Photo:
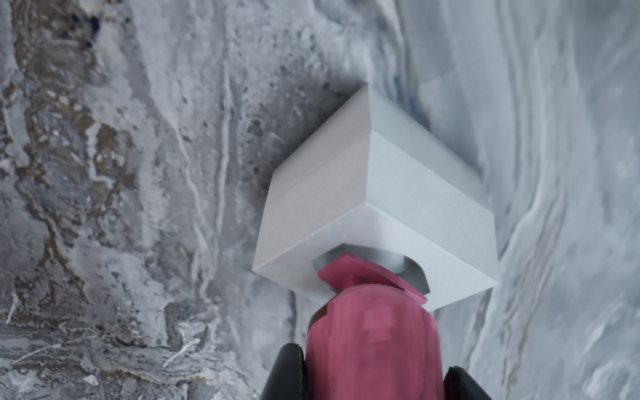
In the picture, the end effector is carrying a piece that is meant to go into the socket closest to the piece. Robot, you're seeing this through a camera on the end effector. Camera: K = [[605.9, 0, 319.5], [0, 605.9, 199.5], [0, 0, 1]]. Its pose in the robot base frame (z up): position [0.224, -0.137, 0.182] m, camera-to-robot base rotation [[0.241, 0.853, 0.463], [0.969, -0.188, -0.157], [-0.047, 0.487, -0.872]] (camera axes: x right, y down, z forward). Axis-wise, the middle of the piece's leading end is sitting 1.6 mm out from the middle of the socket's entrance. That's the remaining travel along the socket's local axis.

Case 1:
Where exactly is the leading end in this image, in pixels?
(373, 282)
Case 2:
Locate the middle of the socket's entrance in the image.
(371, 277)
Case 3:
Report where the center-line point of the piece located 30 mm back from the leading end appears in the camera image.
(372, 383)
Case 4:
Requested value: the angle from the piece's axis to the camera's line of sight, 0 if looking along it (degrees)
52.5 deg
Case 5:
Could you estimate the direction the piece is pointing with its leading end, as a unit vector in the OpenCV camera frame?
[0.07, -0.71, 0.71]
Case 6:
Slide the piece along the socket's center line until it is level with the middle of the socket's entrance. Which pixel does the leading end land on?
(373, 276)
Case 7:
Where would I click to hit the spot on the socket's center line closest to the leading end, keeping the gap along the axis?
(371, 282)
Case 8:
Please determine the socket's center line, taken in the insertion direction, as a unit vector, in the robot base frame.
[-0.37, 0.16, -0.92]
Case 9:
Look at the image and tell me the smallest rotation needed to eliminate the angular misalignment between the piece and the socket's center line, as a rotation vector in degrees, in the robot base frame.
[4, 7, -1]
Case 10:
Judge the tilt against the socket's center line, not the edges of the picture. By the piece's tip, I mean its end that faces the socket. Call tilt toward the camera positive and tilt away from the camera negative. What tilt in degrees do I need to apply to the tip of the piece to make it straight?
+7.4°
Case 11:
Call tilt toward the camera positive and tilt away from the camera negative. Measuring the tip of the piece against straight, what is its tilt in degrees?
-7.4°
